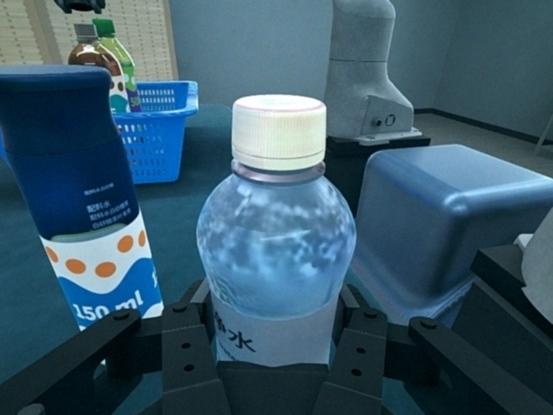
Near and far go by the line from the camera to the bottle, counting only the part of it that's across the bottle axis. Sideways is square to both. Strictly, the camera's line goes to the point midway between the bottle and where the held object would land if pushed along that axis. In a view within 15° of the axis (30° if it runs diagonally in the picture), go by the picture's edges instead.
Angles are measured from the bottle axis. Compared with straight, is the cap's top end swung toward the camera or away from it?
The top end is swung away from the camera.
